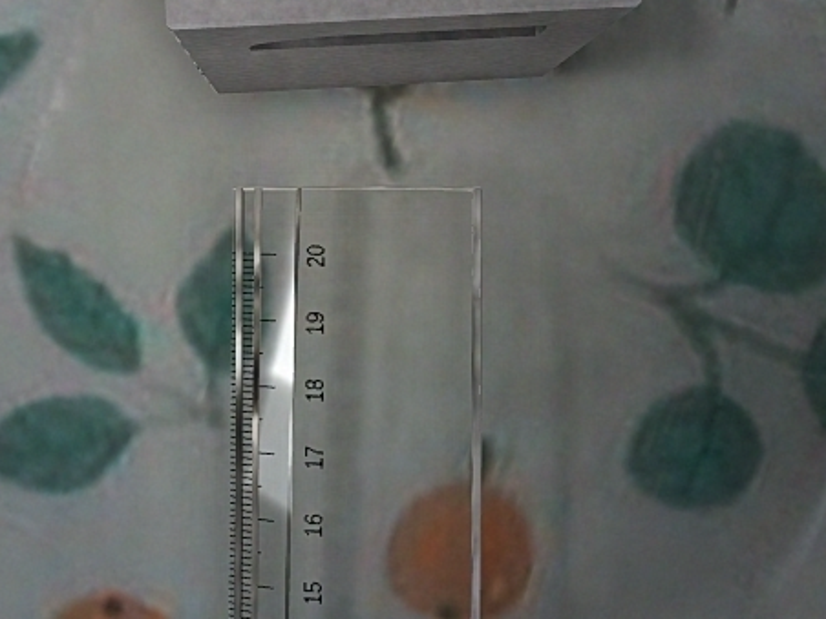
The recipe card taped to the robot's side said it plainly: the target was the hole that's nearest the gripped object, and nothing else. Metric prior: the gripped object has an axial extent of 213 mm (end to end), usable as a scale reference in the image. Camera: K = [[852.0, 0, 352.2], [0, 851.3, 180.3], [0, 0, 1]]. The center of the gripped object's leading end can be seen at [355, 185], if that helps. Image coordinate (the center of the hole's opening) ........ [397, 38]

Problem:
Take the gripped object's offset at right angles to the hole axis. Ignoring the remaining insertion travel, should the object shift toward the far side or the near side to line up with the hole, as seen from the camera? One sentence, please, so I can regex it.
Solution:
It should shift toward the near side.
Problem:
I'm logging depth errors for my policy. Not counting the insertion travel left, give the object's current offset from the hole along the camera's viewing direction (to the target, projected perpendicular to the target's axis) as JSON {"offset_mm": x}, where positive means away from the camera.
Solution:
{"offset_mm": 8.4}
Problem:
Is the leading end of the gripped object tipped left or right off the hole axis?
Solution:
right
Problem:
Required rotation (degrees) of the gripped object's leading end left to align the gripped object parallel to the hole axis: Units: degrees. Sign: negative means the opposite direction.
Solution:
4
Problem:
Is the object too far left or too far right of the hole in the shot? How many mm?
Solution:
Left, 7.4 mm
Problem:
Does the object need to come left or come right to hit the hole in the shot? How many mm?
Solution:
Right, 7.4 mm
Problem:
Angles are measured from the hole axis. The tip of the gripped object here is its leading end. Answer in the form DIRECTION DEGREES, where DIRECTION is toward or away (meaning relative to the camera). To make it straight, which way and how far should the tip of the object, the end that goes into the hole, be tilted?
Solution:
away 3
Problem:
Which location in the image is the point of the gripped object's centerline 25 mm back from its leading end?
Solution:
[354, 353]
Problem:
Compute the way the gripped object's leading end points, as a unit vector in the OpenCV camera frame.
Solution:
[0.00, -1.00, 0.02]
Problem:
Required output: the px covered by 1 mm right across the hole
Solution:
7.1
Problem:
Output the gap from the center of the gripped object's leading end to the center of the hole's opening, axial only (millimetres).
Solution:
19.8
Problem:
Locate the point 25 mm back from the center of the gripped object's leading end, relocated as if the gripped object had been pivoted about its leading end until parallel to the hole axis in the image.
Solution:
[365, 354]
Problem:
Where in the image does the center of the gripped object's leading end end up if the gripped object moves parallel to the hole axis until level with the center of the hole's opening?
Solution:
[347, 54]
